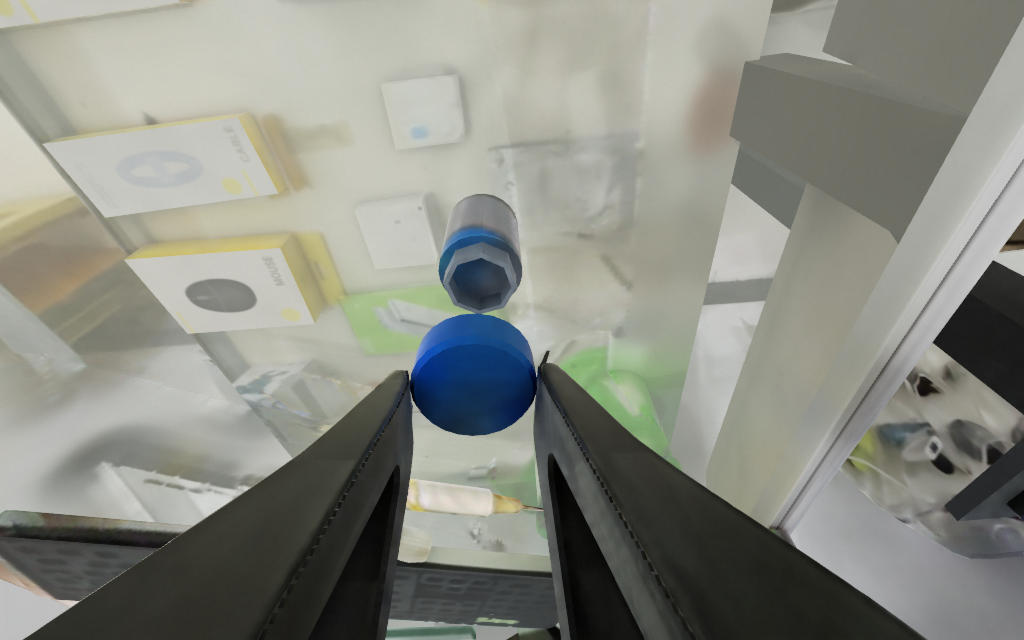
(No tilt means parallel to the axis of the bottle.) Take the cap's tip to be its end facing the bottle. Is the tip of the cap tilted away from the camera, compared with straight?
Yes
